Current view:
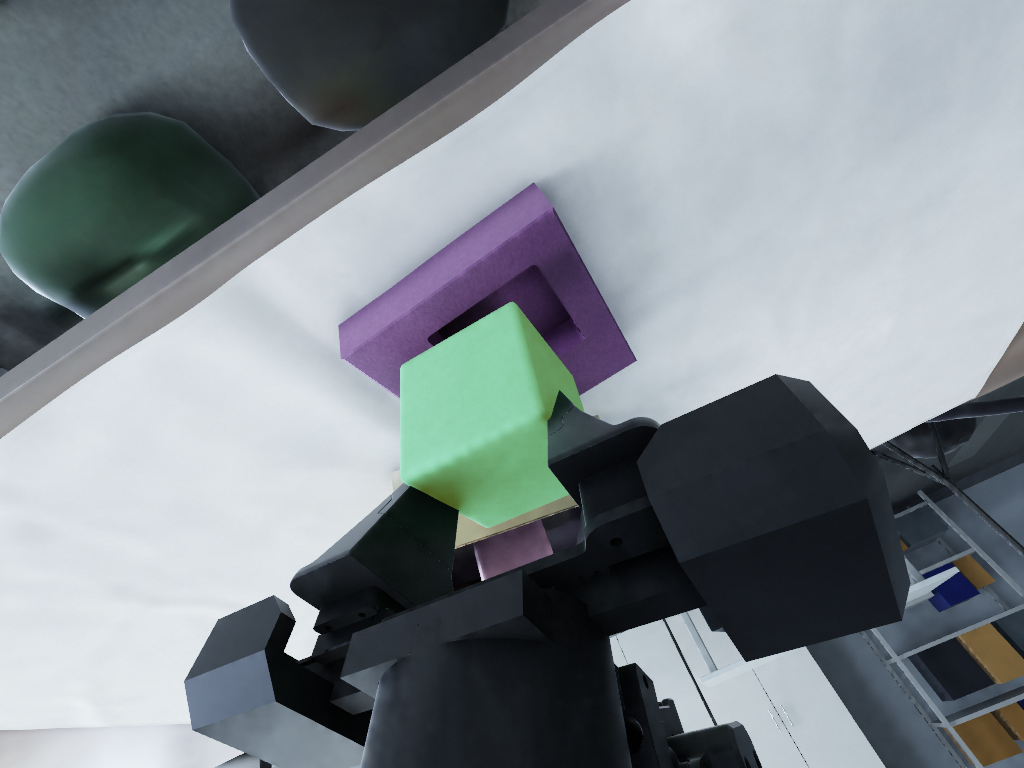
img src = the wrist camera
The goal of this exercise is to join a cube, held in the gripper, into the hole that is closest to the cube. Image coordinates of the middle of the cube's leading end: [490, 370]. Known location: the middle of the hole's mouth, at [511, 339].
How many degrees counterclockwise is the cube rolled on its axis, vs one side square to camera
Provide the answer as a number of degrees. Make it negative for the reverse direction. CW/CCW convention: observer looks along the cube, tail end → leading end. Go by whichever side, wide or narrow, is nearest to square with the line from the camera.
26
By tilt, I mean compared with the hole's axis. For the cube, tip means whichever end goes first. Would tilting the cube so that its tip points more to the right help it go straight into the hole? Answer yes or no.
no
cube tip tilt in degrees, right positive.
8
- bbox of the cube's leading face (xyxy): [399, 298, 572, 424]
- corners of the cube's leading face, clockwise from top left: [399, 364], [512, 298], [572, 375], [473, 424]
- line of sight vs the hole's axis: 44°
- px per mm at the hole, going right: 2.0
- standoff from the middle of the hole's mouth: 17.5 mm
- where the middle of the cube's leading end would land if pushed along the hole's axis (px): [481, 346]
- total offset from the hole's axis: 15.5 mm
